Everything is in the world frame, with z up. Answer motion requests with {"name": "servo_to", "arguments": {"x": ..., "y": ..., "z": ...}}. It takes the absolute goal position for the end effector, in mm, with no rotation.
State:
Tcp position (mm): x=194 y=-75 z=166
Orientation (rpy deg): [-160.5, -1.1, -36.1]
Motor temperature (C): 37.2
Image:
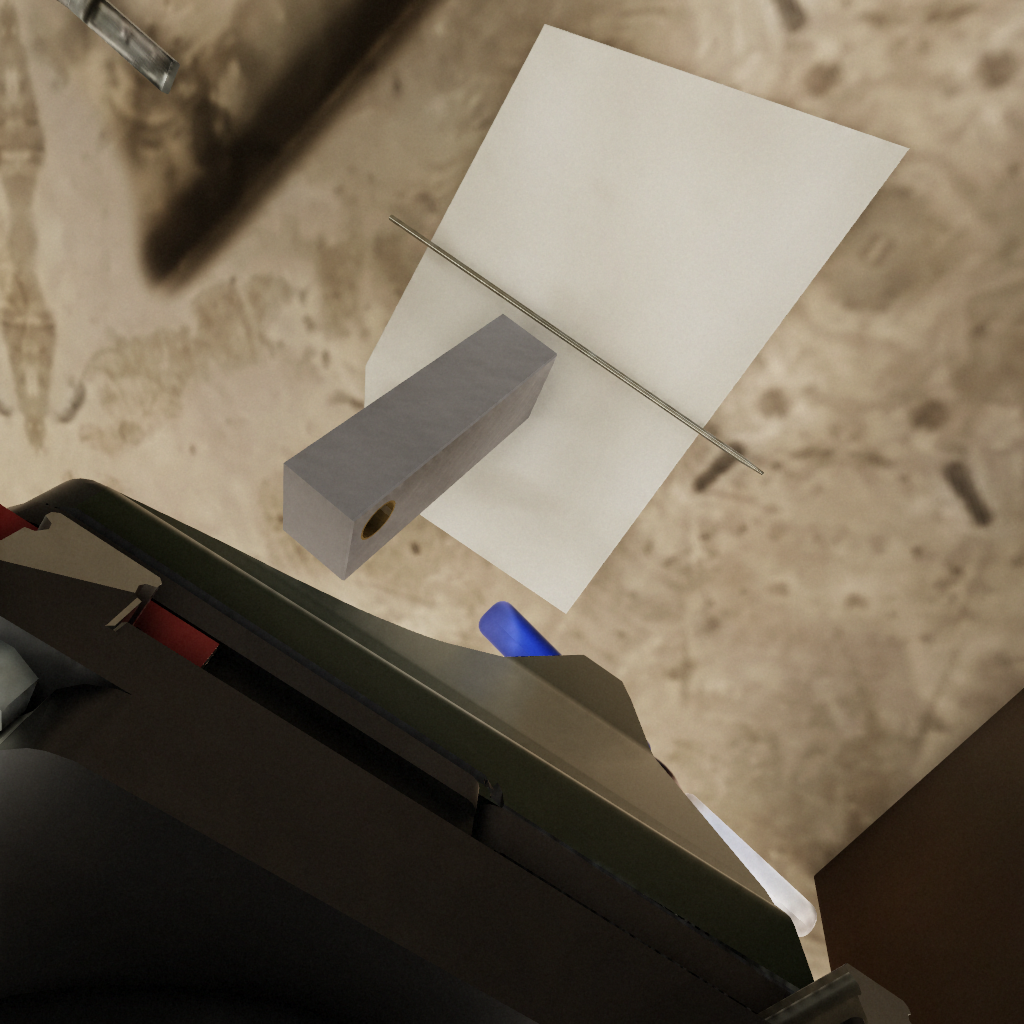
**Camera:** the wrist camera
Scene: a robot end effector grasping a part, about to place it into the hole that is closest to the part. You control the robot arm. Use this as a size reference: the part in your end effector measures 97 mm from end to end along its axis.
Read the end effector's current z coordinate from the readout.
166
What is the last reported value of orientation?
[-160.5, -1.1, -36.1]
